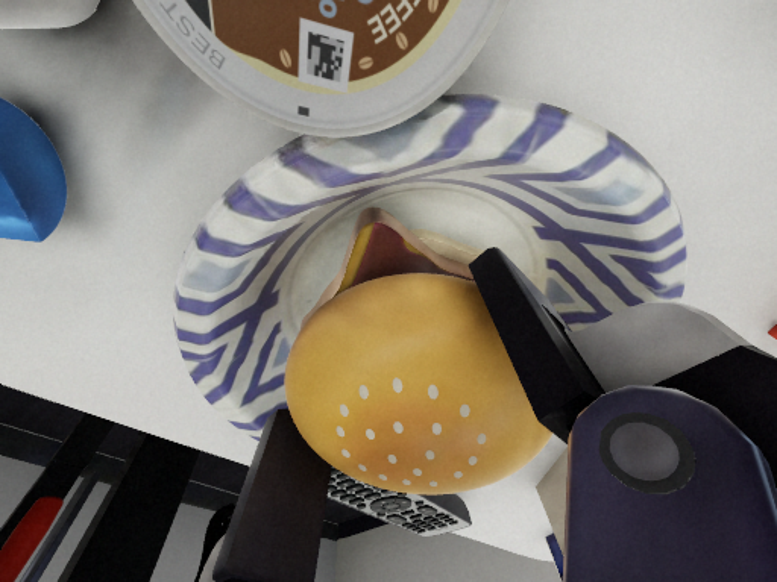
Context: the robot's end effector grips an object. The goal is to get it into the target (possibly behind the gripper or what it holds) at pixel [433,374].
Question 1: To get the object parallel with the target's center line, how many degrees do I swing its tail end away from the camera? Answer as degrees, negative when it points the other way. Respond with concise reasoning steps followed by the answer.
Leading end at (418, 385)
10 mm back along its center line: (419, 414)
If it were straight, that would be at (424, 418)
The difference has a component of 4.0 px nearer to the camera
At about 2.05 px/mm, that's 4.0 / 2.05 = 2.0 mm
Its tail end leans asin(2.0 / 10) = 12° that way, so its leading end points further from the camera
So: 12
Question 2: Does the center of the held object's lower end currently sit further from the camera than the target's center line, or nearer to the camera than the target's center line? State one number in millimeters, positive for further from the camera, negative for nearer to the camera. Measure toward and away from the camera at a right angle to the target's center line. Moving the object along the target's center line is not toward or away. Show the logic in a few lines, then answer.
Leading end at (418, 385), target at (433, 374)
Gap along the axis ≈ 8.9 mm
Pushed straight in, it lands at (414, 360)
Its miss has a component of 17.6 px nearer to the camera
Scale that way ≈ 1.98 px/mm
Offset = 17.6 / 1.98 = 8.9 mm
So: -8.9
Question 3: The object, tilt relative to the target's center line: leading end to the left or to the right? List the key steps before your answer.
Leading end at (418, 385)
10 mm back along its center line: (419, 414)
If it were straight, that would be at (424, 418)
The difference has a component of 4.3 px to the left
At about 3.95 px/mm, that's 4.3 / 3.95 = 1.1 mm
Its tail end leans asin(1.1 / 10) = 6° that way, so its leading end points to the right
So: right
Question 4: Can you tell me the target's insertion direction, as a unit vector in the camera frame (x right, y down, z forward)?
[-0.08, -0.62, 0.78]
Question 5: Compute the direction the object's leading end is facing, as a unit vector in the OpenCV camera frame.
[0.07, -0.48, 0.88]
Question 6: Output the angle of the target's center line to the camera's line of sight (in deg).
55
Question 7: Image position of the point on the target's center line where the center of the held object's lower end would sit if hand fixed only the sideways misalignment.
(439, 399)
